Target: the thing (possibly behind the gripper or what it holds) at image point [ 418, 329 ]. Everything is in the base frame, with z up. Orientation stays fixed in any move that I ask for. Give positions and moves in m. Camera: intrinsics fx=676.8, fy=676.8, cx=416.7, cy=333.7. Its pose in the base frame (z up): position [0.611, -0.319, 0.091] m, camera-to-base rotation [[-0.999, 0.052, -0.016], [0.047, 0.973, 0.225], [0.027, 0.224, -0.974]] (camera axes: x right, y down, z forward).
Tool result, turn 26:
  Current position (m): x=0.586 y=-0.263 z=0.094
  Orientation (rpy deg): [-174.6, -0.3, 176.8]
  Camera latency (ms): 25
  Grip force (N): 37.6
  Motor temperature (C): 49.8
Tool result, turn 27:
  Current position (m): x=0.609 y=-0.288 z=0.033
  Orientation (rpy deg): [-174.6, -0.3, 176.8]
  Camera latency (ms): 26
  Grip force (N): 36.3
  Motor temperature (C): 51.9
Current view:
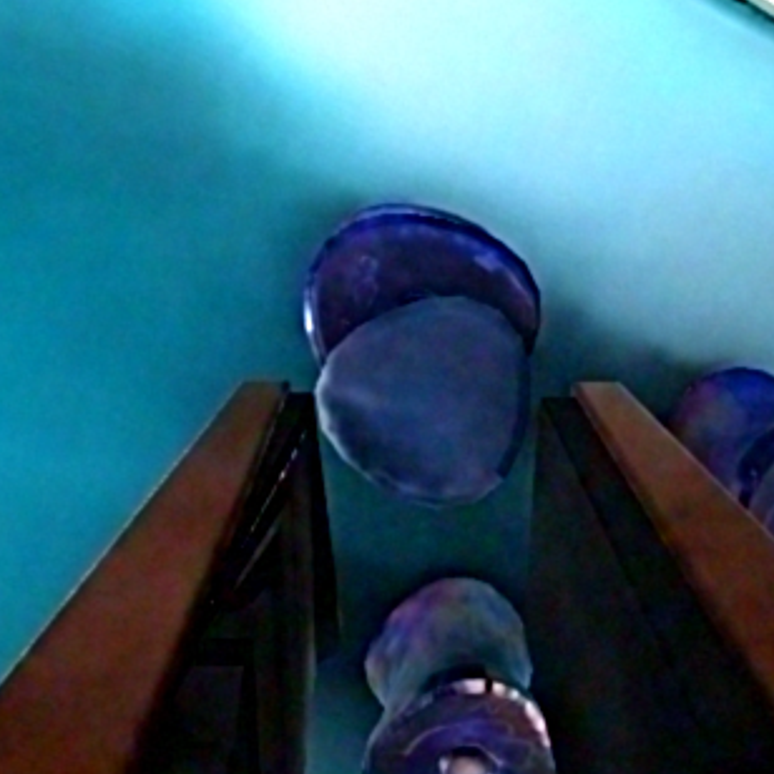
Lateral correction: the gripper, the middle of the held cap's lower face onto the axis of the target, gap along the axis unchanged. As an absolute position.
x=0.610 y=-0.294 z=0.033

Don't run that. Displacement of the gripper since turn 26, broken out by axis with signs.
x=0.023 y=-0.025 z=-0.061
